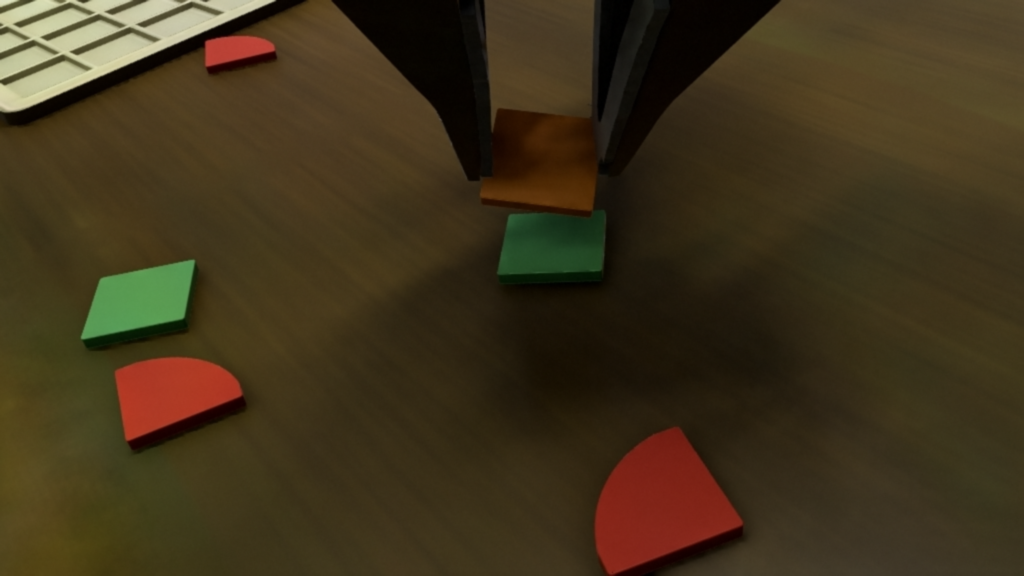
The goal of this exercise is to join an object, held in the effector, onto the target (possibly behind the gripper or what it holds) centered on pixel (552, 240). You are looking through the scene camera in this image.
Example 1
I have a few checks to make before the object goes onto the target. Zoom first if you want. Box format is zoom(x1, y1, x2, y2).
zoom(400, 70, 690, 360)
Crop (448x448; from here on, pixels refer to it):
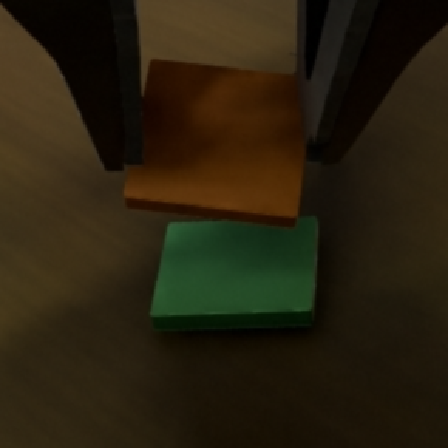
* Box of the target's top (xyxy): [148, 215, 317, 315]

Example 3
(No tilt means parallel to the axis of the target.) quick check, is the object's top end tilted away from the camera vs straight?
no

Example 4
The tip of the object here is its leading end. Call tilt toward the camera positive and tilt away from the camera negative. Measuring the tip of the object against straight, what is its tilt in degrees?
-25°

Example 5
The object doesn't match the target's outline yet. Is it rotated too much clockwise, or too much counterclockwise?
It's rotated too much clockwise.

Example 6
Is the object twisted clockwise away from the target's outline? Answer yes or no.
Yes

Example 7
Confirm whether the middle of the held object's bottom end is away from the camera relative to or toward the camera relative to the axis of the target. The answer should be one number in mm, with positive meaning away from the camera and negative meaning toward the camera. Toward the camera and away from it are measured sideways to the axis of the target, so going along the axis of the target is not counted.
-3.0

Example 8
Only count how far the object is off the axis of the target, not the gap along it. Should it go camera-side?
No.

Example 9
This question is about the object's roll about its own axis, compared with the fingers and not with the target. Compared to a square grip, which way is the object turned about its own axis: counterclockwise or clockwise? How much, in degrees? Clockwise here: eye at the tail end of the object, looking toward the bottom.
Clockwise, 12°
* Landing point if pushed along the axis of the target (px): [237, 274]
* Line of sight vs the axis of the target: 54°
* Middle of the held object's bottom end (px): [221, 148]
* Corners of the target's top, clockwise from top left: [167, 222], [317, 215], [312, 309], [148, 315]
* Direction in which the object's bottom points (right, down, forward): [0.01, 0.46, 0.89]

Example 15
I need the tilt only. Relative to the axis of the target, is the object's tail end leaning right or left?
Right

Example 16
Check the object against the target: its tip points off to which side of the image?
Left
